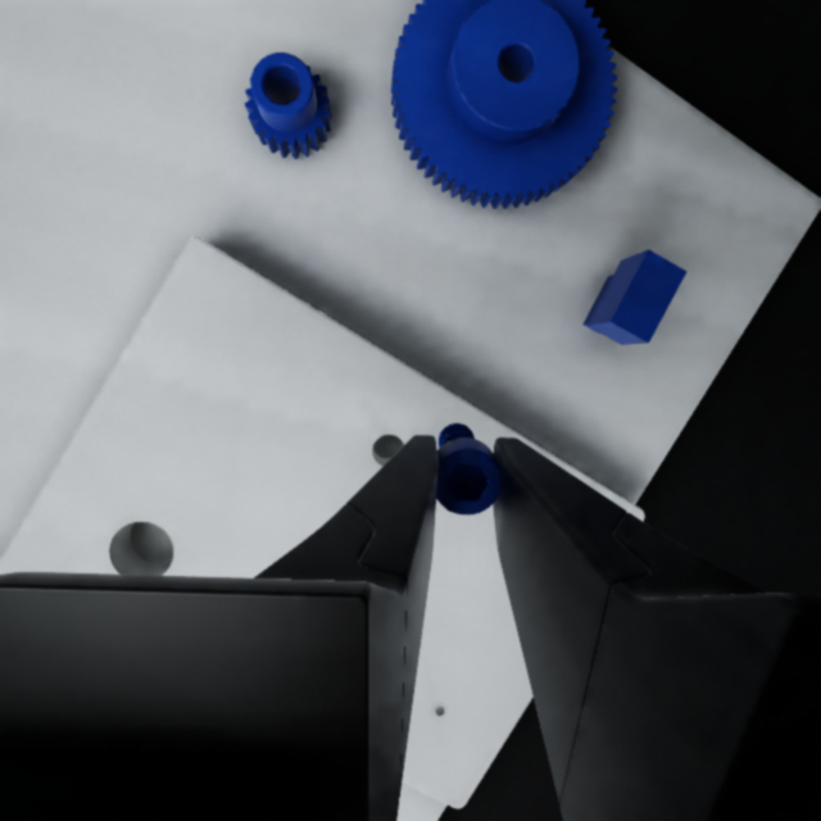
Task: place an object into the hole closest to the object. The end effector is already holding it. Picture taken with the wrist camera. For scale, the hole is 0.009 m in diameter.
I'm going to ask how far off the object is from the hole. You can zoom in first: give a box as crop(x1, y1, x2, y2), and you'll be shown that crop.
crop(360, 340, 560, 540)
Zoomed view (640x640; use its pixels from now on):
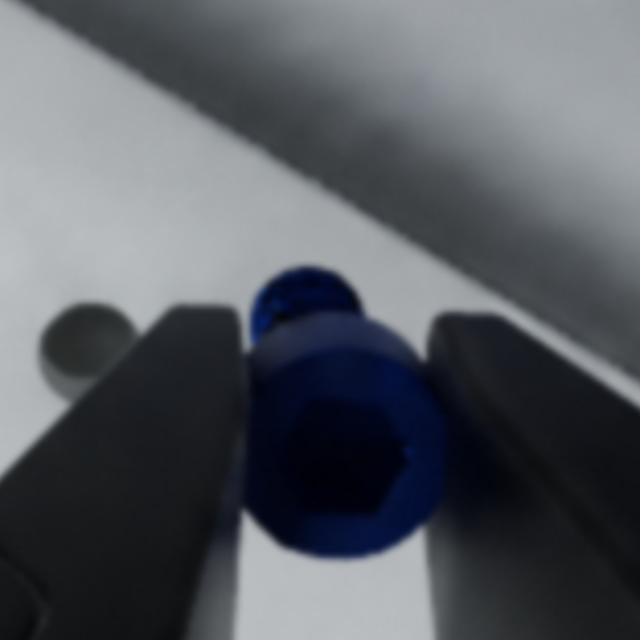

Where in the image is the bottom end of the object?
x=305, y=319

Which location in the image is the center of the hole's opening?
x=91, y=354

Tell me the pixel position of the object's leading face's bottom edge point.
x=304, y=374

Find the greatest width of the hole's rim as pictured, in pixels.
104 px

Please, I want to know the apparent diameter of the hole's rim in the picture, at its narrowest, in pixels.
101 px

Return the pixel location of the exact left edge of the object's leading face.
x=248, y=318

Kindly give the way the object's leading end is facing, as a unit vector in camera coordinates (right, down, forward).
[0.01, -0.22, 0.98]

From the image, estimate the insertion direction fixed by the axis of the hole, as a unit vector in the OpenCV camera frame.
[-0.08, -0.08, 0.99]

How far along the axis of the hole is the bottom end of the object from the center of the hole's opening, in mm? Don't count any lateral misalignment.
Can't tell exactly when looking along the axis: about 26 to 43 mm. A look from the side would settle it.

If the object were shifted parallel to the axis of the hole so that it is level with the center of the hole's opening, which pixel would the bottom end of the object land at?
x=248, y=271

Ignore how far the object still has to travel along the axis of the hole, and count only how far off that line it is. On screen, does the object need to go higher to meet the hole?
No

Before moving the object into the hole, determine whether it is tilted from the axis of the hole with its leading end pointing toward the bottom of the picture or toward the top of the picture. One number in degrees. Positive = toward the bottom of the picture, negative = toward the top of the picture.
-8
